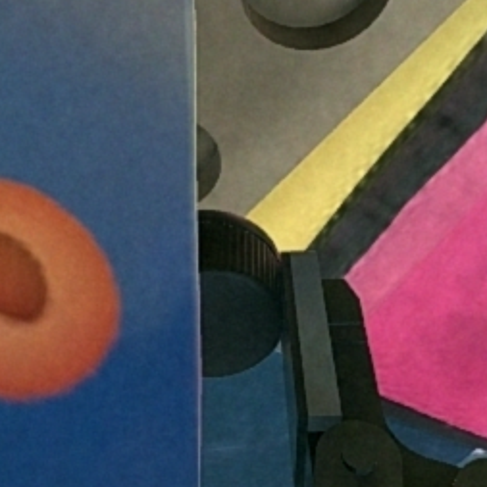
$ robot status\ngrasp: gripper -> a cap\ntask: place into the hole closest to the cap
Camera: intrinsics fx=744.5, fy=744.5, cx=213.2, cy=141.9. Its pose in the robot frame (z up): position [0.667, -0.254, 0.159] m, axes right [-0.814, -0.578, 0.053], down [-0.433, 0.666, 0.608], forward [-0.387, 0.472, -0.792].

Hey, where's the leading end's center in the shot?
(207, 266)
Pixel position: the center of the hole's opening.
(154, 166)
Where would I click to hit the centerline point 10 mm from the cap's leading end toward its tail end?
(206, 300)
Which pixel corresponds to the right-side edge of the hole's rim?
(221, 164)
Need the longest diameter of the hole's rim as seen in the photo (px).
134
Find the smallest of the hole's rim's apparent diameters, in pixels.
103
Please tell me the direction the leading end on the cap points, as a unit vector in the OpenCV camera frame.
[0.02, -0.53, 0.85]
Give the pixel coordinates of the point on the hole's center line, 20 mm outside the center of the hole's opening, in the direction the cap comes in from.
(153, 223)
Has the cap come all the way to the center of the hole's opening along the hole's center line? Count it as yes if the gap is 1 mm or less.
no
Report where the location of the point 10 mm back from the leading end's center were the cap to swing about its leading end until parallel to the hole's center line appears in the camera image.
(210, 304)
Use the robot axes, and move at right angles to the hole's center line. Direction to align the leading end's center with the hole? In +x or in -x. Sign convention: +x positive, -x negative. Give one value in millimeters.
9.4
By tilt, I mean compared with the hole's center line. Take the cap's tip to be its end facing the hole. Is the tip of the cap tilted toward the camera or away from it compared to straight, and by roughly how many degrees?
Away from the camera, 6°
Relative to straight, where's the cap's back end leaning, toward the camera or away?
It's leaning toward the camera.
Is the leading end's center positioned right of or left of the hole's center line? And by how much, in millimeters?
11.3 mm right
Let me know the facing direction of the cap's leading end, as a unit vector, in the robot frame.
[-0.12, 0.04, -0.99]
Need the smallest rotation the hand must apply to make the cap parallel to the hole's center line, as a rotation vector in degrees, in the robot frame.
[-2, -7, 0]
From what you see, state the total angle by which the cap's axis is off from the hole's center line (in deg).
7
